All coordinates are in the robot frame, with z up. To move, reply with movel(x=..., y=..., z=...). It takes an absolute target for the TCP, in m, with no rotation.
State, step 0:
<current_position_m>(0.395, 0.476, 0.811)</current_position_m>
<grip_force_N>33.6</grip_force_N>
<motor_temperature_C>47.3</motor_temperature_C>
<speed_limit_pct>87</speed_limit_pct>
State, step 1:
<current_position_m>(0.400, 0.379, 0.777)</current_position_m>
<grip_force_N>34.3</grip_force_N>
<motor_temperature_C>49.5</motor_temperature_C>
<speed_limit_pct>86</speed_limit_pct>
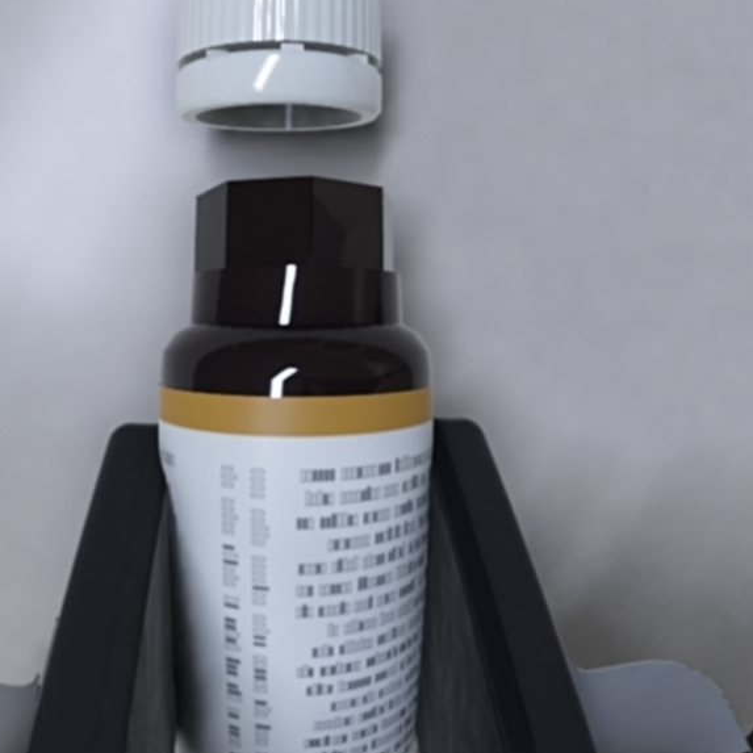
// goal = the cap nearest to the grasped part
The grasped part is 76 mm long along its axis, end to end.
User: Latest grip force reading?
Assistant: 34.3 N
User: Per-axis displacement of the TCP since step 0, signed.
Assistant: (0.005, -0.097, -0.034)
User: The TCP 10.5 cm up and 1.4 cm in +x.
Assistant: movel(x=0.414, y=0.379, z=0.882)
